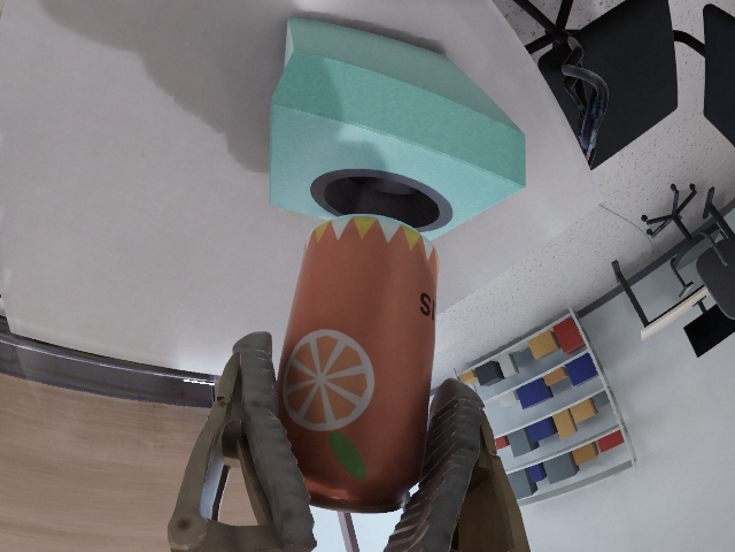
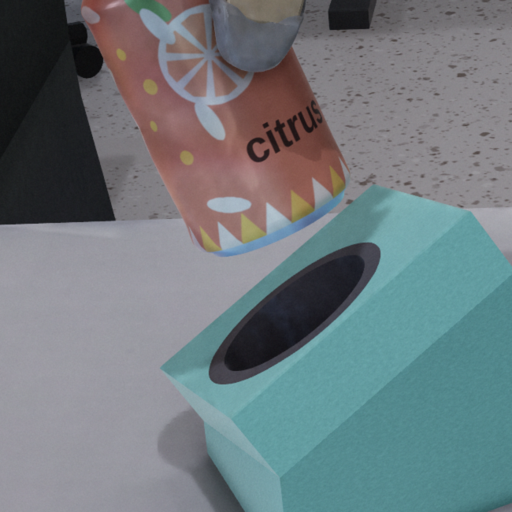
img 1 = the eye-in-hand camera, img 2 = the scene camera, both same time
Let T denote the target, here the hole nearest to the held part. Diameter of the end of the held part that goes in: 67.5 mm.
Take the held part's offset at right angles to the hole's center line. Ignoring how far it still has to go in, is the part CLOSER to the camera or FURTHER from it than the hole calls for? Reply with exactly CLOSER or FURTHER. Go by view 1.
CLOSER
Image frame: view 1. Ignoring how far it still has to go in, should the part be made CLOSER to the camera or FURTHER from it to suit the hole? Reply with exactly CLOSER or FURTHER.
FURTHER
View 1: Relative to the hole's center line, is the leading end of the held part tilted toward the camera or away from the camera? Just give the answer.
away
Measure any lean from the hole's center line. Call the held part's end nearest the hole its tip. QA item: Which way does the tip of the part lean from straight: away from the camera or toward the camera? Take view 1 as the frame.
The tip leans 12° away from the camera.
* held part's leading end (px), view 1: [372, 244]
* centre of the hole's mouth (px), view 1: [380, 206]
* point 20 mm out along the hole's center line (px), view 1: [374, 237]
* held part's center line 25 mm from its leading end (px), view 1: [366, 289]
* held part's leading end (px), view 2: [279, 225]
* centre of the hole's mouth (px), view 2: [293, 312]
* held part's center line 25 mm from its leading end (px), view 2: [252, 168]
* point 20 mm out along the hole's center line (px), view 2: [263, 273]
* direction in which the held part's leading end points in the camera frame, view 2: [0.40, 0.86, 0.31]
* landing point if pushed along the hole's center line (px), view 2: [324, 281]
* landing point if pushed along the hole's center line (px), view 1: [382, 192]
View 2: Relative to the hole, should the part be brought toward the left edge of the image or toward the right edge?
It should be brought toward the left edge.
